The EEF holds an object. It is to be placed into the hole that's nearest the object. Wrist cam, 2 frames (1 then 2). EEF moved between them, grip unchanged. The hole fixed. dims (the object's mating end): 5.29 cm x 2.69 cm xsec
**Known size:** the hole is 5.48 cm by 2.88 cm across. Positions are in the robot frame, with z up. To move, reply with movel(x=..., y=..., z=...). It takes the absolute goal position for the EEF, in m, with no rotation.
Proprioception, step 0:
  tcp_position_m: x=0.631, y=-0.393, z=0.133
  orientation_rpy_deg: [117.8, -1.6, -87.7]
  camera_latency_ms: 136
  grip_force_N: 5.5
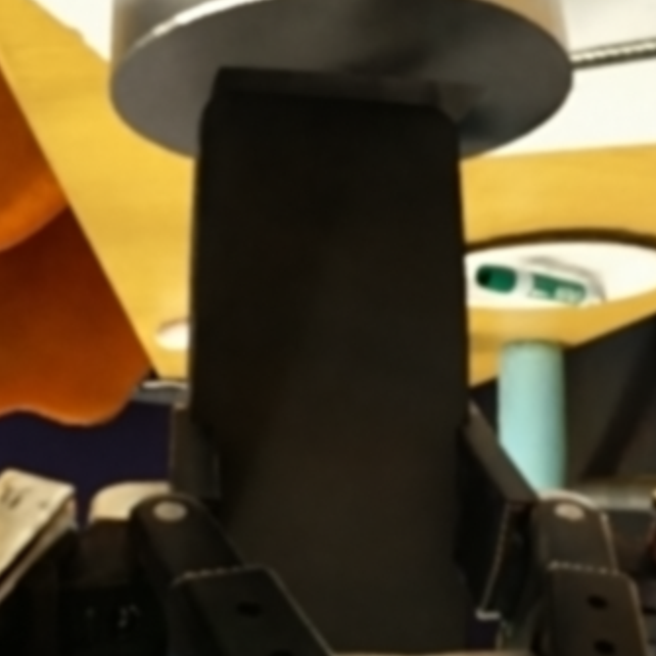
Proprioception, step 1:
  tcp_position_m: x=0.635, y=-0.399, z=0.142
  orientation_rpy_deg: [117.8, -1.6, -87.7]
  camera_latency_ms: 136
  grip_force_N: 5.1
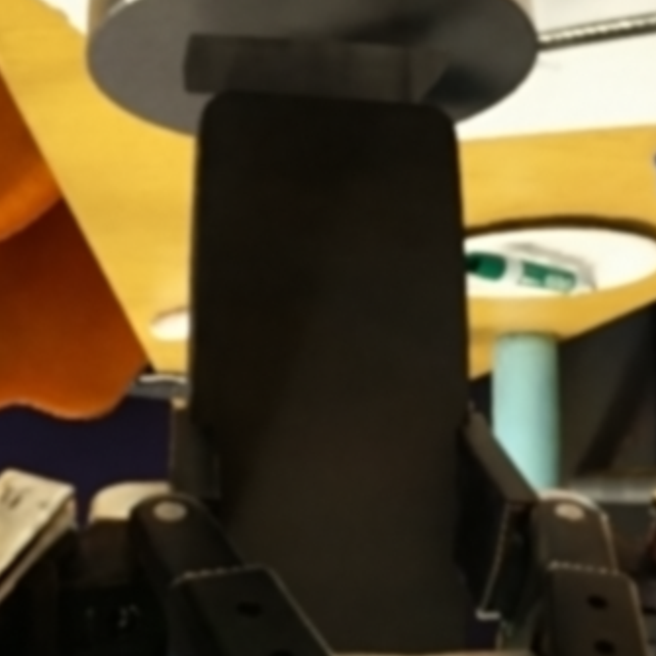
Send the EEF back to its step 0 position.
movel(x=0.631, y=-0.393, z=0.133)
